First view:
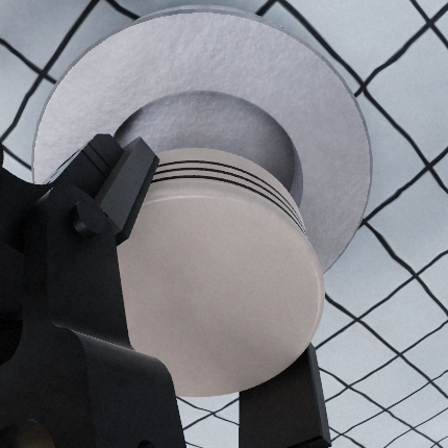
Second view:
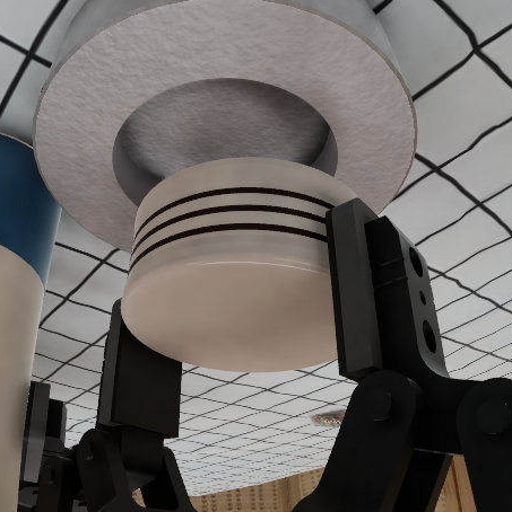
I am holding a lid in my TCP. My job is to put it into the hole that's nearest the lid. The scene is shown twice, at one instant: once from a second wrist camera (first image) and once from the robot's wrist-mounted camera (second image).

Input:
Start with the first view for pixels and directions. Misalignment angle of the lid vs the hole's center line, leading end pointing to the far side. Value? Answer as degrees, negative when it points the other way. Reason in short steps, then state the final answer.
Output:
If it were straight, the lid would be seen about 36° from end-on
It's seen about 32° from end-on
Its rear end leans 36 - 32 = 4° to the near side, so its leading end points to the far side
Answer: +4
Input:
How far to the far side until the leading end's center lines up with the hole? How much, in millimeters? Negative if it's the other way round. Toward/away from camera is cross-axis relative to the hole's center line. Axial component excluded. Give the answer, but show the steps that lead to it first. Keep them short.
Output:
The first view: leading end at (195, 254), hole at (200, 191)
The second view: leading end at (252, 238), hole at (225, 168)
Let g be the gap along the axis, d the offset away from the first view's camera, and s the offset to the right in the first view
s ≈ -0.6 mm
In the first view it looks 17.9 mm out along the axis: 0.46 g + 0.89 d = 17.9
In the second view it looks 18.8 mm out along the axis: 0.73 g - 0.01 d - 0.68 s = 18.8
Solving: g = 25.3 mm, d = 7.0 mm
Answer: -7.0
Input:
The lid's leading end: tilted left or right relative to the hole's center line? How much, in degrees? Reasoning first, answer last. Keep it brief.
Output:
Leading end at (195, 254)
20 mm back along its center line: (192, 297)
If it were straight, that would be at (193, 301)
The difference has a component of 0.6 px left
At about 4.06 px/mm, that's 0.6 / 4.06 = 0.1 mm
Its rear end leans asin(0.1 / 20) = 0° that way
Answer: 0°
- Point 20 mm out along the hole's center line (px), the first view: (199, 223)
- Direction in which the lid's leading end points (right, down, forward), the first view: [0.07, -0.48, 0.88]
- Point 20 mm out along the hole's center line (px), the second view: (225, 222)
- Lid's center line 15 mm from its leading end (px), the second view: (251, 286)
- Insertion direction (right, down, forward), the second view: [-0.06, -0.78, 0.63]
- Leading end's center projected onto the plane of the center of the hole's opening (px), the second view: (249, 169)
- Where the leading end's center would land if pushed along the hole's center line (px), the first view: (198, 210)
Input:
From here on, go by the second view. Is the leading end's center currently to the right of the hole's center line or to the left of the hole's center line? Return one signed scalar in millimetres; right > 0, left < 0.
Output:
+7.1
